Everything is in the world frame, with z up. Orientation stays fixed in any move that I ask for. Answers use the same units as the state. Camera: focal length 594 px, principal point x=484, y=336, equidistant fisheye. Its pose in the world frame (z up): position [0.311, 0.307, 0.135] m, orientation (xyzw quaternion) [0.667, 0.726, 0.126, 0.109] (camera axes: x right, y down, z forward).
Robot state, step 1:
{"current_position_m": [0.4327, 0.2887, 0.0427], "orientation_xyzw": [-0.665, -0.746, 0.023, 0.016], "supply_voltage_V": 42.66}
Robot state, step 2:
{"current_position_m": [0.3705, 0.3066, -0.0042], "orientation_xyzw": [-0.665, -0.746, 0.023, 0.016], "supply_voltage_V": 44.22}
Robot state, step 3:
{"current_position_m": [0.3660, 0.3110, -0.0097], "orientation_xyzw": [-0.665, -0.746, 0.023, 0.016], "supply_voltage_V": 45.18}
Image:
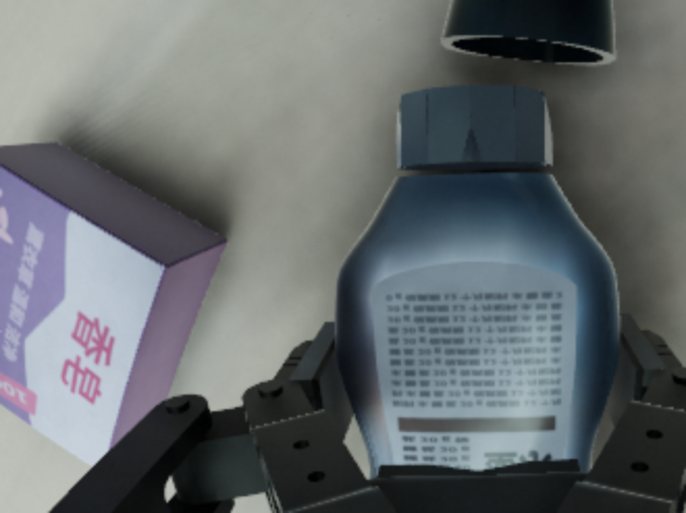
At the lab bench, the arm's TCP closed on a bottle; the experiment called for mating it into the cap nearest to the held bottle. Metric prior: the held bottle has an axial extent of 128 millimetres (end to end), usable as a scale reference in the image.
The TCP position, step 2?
[0.3705, 0.3066, -0.0042]
